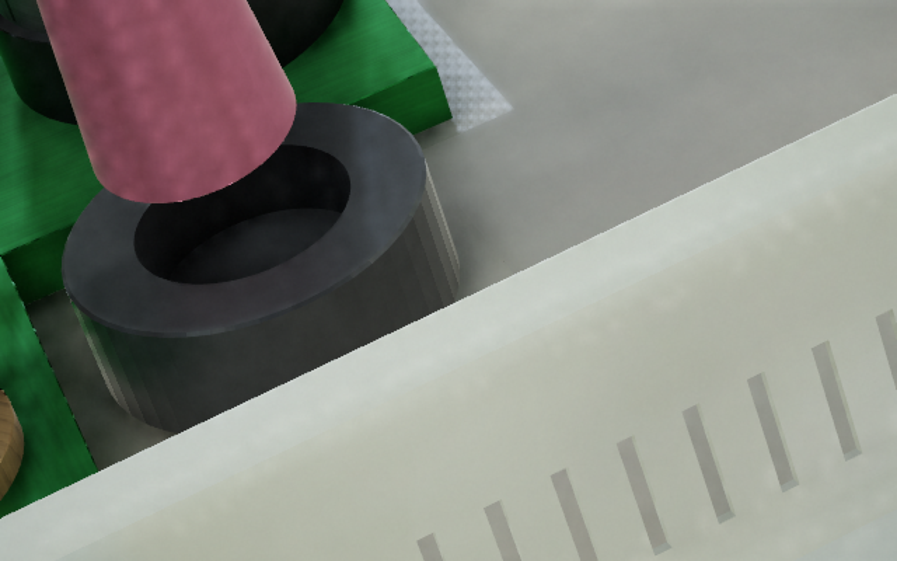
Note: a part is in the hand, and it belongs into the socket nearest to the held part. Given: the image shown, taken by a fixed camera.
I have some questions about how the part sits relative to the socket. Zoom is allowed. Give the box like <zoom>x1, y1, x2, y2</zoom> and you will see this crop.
<zoom>0, 0, 460, 460</zoom>
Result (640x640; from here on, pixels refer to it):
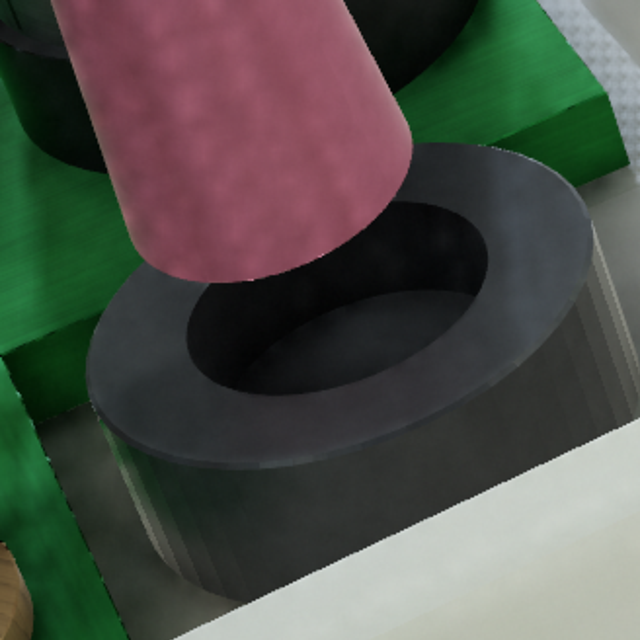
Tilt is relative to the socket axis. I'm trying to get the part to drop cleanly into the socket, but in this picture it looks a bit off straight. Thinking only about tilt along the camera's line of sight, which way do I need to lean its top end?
Away from the camera
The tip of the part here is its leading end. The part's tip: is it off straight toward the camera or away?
Away, by 5°.
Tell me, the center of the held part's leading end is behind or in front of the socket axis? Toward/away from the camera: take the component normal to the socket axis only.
behind
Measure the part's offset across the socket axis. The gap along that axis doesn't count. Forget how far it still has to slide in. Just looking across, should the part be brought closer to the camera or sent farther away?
closer
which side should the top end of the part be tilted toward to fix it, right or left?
right
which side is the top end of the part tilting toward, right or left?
left
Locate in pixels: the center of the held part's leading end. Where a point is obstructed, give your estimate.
(270, 182)
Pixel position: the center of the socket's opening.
(336, 296)
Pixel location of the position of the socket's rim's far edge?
(306, 219)
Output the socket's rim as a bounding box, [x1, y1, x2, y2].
[186, 202, 488, 395]
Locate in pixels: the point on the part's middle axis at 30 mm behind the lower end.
(199, 17)
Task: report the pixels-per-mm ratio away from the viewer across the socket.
3.8
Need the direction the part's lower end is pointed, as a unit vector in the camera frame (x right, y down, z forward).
[0.27, 0.72, 0.64]
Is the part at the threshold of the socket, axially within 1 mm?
no
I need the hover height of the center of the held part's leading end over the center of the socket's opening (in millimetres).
19.9 mm
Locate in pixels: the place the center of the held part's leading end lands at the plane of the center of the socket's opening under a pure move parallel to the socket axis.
(313, 294)
